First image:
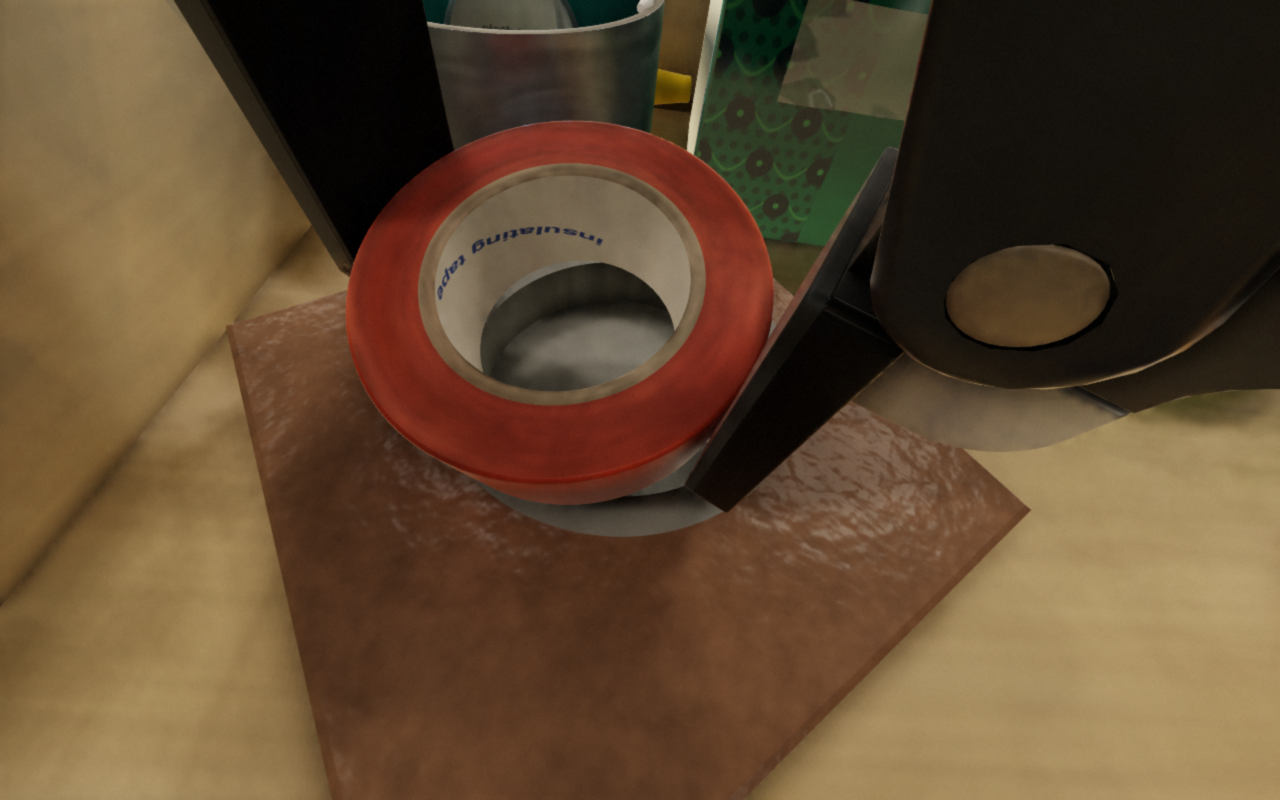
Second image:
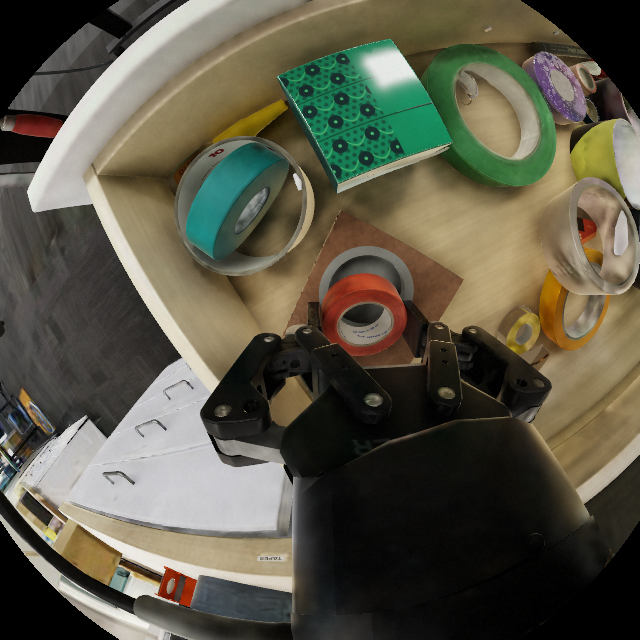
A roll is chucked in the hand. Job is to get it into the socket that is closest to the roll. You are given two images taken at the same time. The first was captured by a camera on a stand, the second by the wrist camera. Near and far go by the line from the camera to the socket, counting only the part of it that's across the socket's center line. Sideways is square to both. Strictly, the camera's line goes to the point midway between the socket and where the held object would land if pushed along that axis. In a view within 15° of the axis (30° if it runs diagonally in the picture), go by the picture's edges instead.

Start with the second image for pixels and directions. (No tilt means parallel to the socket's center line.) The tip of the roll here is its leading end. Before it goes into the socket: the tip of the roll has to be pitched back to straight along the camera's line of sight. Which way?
Away from the lens
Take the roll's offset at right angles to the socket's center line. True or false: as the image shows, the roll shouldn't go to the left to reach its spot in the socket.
True
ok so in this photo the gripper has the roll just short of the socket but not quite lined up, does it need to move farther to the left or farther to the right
farther to the right
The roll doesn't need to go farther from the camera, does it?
No, it doesn't.
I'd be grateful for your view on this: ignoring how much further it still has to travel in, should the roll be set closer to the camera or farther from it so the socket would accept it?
closer
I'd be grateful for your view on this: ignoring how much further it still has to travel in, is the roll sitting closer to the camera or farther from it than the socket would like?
farther
